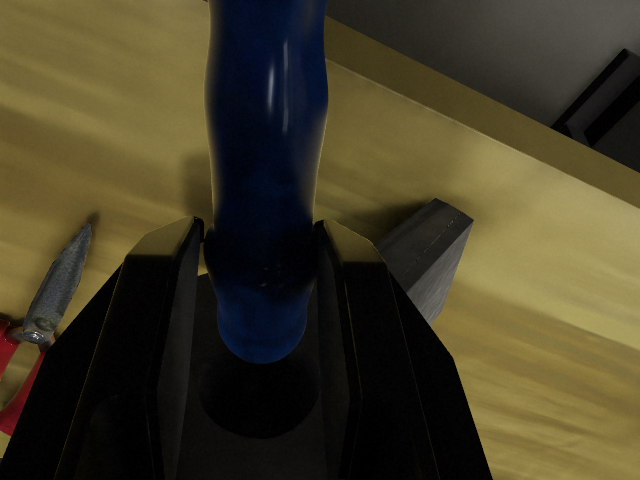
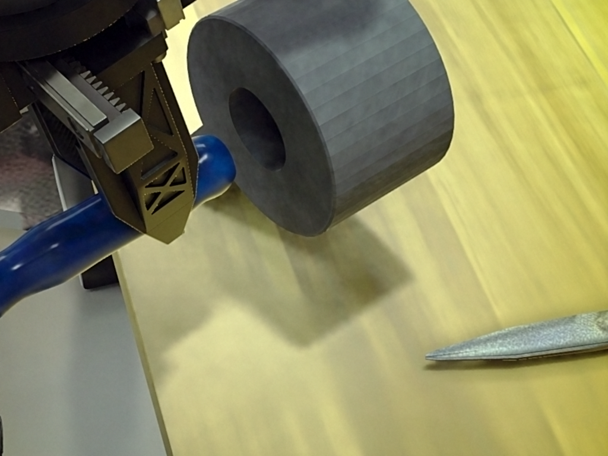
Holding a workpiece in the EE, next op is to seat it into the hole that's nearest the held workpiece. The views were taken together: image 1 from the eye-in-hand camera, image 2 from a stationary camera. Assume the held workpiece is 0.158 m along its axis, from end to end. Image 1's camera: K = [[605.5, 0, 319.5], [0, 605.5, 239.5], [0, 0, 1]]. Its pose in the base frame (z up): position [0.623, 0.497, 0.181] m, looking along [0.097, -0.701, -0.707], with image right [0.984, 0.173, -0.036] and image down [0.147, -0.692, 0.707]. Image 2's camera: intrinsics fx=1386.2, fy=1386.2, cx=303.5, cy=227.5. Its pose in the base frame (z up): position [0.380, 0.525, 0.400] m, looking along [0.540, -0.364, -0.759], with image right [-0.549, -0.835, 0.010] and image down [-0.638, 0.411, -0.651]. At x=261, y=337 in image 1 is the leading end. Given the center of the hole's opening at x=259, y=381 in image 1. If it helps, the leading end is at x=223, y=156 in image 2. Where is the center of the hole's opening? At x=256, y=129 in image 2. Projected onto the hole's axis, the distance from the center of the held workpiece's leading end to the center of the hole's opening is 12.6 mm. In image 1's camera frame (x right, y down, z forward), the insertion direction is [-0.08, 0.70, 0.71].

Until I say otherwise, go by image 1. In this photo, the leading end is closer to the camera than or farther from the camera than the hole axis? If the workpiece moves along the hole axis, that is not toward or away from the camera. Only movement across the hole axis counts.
farther
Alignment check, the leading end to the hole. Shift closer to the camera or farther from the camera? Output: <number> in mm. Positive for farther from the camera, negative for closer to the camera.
-3.4
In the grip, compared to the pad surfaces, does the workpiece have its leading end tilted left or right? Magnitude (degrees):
1° right
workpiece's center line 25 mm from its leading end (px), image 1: x=263, y=257
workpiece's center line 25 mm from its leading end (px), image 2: x=153, y=196
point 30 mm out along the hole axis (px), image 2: x=173, y=175
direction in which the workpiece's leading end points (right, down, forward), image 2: [0.78, -0.48, 0.40]
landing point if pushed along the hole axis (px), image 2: x=256, y=137
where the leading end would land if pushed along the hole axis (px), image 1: x=261, y=369
